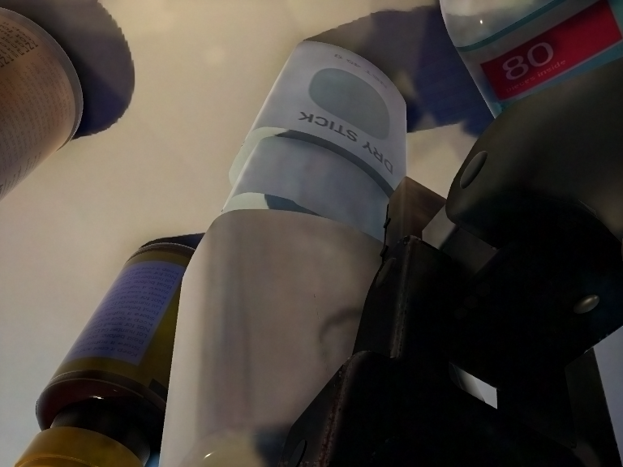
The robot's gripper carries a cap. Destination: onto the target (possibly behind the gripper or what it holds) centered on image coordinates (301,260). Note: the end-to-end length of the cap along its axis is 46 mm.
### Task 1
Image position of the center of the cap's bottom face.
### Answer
(313, 294)
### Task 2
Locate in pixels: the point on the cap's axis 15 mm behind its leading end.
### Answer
(324, 353)
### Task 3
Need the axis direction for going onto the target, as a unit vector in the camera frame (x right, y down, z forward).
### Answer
[0.13, -0.56, 0.82]
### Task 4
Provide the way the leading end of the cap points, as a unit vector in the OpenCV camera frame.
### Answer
[-0.11, -0.52, 0.85]
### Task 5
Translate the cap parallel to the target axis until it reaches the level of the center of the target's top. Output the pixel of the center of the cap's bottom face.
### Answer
(326, 231)
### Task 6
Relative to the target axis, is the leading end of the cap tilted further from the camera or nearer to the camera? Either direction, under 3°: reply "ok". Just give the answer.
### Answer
Further
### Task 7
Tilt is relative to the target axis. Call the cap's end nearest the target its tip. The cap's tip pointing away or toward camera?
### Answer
away
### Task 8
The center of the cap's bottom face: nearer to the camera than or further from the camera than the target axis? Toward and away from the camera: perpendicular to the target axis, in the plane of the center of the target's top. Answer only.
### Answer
Nearer
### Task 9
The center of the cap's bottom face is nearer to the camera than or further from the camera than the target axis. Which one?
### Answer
Nearer
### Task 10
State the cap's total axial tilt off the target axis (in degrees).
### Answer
14.0°
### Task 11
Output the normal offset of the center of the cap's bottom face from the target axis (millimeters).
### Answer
10 mm
